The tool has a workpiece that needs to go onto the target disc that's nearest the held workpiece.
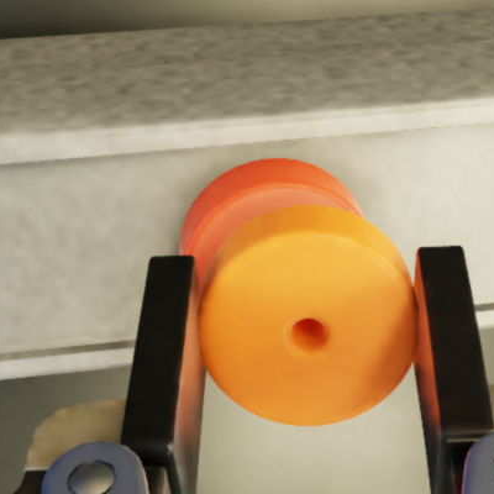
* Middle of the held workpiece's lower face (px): (307, 301)
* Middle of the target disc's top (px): (281, 274)
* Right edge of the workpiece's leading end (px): (410, 276)
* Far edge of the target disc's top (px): (305, 352)
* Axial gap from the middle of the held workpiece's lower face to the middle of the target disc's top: 13 mm
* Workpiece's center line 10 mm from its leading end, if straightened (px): (317, 334)
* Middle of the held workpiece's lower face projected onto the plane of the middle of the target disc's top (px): (295, 264)
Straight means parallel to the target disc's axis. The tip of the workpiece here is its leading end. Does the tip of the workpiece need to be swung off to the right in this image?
No.
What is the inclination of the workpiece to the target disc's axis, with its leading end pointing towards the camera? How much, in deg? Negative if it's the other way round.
-5
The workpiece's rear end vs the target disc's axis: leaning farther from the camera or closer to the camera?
Closer
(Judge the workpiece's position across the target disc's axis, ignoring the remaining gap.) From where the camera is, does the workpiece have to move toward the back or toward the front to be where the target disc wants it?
back
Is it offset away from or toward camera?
Toward
